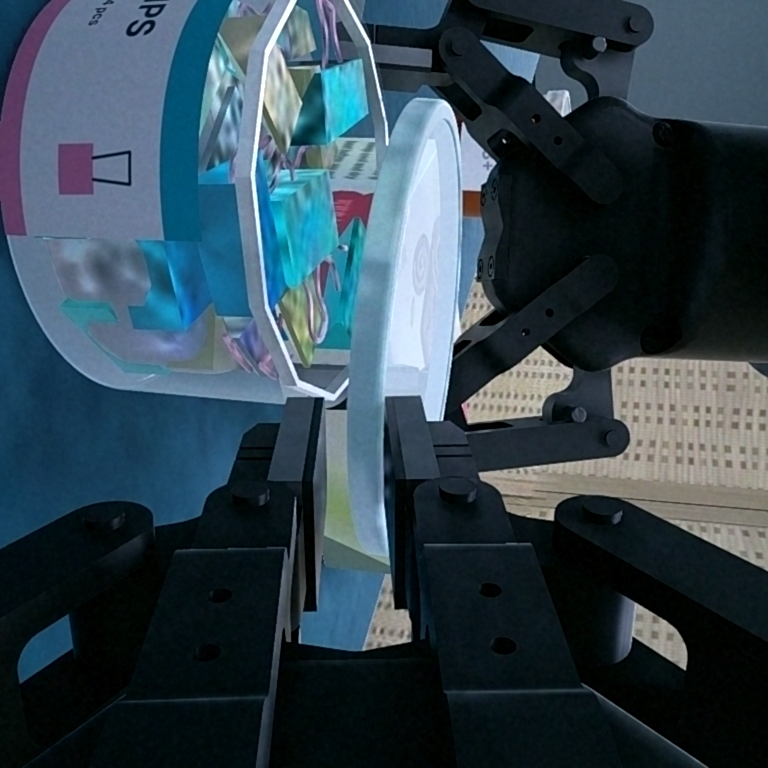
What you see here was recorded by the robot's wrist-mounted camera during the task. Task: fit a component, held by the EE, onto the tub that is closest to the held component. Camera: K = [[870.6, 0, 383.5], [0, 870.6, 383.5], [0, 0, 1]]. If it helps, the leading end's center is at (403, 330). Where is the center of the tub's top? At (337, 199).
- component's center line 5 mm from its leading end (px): (424, 332)
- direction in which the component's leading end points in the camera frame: [-0.98, -0.11, 0.19]
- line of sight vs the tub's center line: 70.6°
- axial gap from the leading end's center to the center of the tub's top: 17.5 mm
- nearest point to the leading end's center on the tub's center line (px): (409, 199)
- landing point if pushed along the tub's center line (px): (331, 327)
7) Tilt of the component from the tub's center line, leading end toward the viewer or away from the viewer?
toward
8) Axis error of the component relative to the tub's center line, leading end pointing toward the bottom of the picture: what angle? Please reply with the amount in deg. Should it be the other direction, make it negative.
-4.0
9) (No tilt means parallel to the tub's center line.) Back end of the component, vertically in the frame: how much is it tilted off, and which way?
4.0°, down
